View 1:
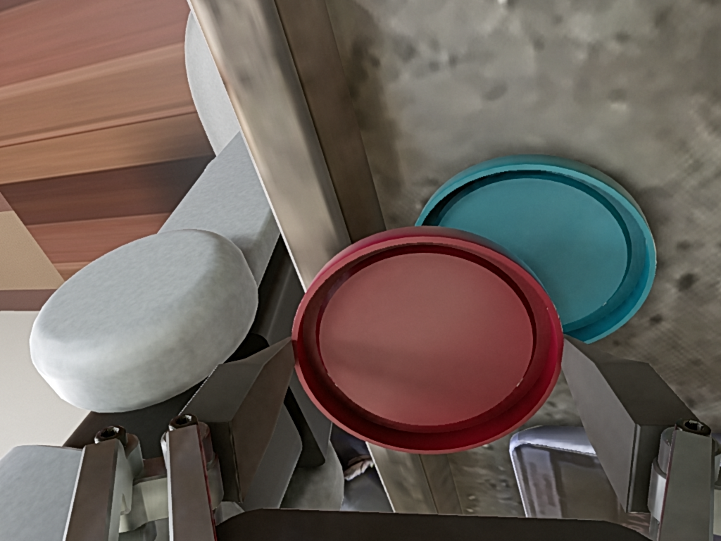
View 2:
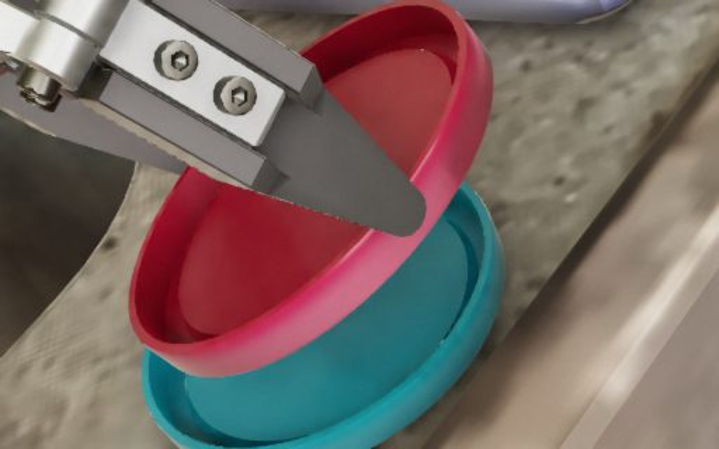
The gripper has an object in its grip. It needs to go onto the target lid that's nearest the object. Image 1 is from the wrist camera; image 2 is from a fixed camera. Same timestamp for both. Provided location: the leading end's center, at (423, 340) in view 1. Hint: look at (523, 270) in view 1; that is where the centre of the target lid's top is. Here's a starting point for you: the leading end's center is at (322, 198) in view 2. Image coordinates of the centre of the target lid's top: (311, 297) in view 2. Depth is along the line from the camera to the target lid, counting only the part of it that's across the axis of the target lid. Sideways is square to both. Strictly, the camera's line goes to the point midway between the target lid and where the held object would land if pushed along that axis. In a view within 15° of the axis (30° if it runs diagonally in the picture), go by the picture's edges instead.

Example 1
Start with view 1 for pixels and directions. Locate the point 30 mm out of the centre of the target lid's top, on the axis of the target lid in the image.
(517, 330)
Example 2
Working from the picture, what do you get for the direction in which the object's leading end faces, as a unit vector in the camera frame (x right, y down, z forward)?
[0.10, -0.48, 0.87]
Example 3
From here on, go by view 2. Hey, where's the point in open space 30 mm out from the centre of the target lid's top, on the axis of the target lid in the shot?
(241, 196)
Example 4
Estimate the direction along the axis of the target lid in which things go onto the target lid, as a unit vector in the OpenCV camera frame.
[0.44, 0.69, 0.57]
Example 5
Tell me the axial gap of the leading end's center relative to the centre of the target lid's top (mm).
36.0
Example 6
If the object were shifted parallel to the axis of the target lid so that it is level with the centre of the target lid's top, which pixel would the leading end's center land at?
(405, 328)
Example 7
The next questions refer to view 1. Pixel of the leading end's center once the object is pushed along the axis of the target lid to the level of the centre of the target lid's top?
(442, 271)
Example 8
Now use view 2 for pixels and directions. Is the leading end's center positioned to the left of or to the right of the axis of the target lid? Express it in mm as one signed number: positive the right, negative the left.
+12.4
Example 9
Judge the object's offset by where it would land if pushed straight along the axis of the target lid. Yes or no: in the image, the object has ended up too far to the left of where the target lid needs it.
No
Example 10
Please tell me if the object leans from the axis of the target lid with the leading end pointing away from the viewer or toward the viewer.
toward
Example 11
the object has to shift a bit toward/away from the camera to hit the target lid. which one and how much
away, 25.4 mm
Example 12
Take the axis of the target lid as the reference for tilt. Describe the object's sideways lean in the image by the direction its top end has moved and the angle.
Left, 12.7°
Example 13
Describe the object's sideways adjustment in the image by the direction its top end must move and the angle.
Right, 12.7°
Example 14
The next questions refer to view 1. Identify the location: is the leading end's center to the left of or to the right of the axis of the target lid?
left
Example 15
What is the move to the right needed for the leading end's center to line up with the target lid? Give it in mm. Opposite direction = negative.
+27.4
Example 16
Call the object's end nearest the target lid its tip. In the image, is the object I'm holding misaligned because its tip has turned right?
No
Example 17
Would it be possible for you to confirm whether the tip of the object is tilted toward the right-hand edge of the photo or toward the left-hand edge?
It is tilted toward the left-hand edge.
